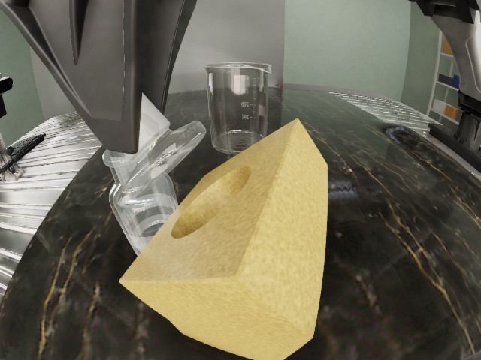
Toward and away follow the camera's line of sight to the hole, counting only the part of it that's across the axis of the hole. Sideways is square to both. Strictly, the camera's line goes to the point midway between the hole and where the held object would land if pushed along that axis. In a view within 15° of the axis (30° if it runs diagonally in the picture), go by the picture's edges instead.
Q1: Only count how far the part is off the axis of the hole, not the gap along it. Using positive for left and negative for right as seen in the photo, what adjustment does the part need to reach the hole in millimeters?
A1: -2.5 mm
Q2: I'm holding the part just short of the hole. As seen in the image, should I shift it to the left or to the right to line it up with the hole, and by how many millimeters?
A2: To the right, 2.5 mm
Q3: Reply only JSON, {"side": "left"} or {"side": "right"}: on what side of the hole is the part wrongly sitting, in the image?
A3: {"side": "left"}
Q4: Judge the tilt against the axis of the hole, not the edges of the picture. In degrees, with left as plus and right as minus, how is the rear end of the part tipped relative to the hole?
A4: +1.6°
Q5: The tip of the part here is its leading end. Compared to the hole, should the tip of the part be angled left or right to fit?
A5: Left.
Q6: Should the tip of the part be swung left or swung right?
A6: It should be swung left.
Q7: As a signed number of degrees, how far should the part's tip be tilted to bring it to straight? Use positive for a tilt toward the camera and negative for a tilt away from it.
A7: +6.2°
